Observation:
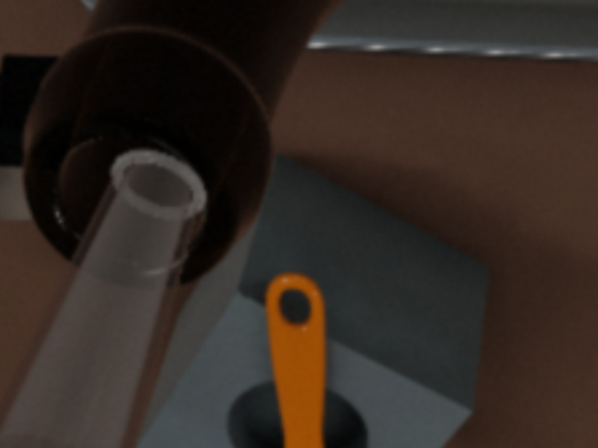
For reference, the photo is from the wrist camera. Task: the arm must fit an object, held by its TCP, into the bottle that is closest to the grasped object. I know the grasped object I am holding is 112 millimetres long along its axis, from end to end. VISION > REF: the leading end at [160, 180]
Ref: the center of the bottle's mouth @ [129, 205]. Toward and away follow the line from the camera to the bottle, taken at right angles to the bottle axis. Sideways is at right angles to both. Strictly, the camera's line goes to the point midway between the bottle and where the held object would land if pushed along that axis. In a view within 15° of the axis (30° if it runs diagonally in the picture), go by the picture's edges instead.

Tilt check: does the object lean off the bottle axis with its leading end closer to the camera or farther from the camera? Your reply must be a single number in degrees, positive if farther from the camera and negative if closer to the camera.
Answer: -17
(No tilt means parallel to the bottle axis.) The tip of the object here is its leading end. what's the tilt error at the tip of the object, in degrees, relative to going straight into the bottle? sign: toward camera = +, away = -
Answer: +17°
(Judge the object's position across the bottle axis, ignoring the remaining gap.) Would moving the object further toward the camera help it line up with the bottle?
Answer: No
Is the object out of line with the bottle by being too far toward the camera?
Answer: Yes
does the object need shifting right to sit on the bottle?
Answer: no
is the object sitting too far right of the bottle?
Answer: yes
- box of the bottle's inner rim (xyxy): [53, 139, 204, 267]
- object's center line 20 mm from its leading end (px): [111, 307]
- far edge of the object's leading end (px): [150, 206]
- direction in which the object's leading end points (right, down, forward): [0.23, -0.87, 0.44]
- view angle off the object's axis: 54°
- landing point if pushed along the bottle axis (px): [164, 169]
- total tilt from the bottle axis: 17°
